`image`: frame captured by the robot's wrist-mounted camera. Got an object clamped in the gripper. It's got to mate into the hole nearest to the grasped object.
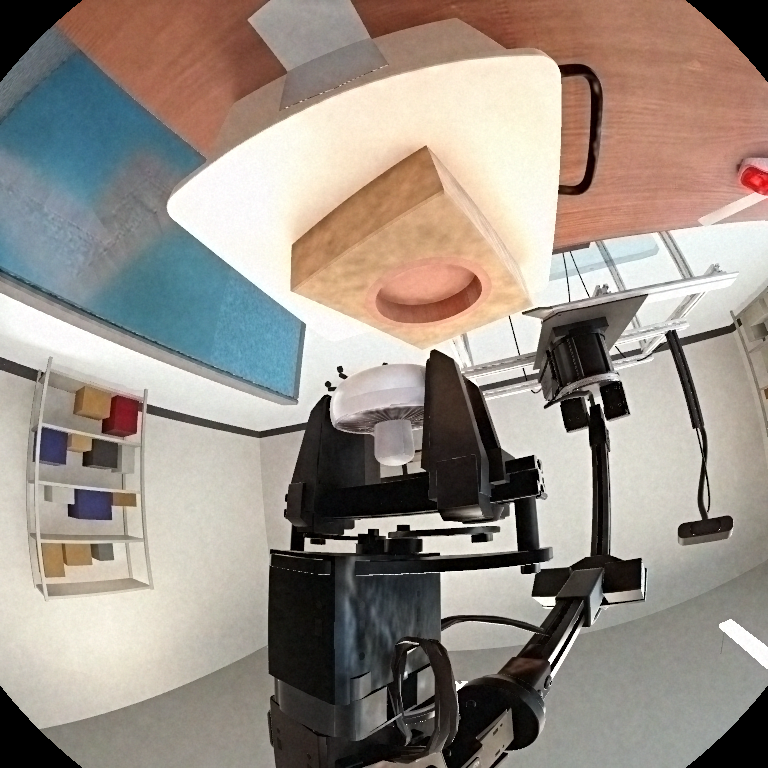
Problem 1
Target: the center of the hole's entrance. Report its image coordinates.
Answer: (429, 297)
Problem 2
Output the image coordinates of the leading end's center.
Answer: (389, 378)
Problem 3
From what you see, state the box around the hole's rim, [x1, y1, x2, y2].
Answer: [375, 264, 481, 323]
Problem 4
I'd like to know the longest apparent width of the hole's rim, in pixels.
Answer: 108 px
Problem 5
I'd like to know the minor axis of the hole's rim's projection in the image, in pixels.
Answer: 57 px
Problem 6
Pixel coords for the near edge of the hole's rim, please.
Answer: (427, 265)
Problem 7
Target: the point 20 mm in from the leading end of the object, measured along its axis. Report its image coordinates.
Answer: (396, 429)
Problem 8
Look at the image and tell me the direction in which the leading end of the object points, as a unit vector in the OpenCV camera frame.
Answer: [-0.11, -0.94, 0.33]
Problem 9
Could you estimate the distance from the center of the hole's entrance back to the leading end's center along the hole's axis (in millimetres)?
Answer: 36.4 mm
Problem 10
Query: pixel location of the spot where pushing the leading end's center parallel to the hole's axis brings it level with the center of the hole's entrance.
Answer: (379, 298)
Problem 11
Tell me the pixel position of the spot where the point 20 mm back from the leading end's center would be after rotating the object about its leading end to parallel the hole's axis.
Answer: (396, 429)
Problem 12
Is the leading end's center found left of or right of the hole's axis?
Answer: left
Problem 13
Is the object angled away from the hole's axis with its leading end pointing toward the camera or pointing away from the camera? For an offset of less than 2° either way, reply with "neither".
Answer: neither
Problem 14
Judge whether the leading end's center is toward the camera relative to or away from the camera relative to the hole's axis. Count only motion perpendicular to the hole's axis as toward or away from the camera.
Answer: toward
